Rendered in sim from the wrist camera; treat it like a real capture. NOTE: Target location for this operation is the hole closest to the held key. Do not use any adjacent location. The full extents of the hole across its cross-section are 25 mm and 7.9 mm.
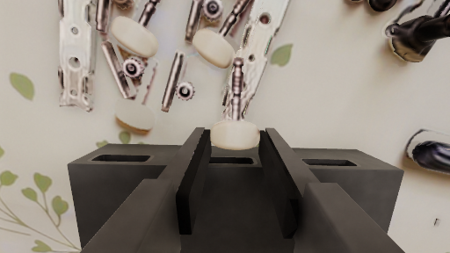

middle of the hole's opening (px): (227, 160)
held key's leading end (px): (234, 149)
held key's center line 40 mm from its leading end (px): (237, 62)
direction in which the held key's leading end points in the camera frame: [-0.03, 0.99, 0.12]
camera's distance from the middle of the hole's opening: 8.7 cm
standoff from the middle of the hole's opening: 0.0061 m
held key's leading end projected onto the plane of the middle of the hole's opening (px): (233, 160)
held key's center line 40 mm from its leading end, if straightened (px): (238, 60)
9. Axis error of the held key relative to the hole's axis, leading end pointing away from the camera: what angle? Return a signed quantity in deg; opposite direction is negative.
-6
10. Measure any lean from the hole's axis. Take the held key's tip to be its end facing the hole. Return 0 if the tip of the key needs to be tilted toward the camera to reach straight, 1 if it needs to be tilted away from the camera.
1
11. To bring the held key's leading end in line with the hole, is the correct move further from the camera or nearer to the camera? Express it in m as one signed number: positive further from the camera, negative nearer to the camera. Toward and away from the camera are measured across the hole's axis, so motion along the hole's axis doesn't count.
0.0004
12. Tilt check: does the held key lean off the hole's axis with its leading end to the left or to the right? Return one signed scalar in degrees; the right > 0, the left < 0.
1
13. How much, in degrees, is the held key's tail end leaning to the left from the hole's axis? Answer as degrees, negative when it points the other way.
1
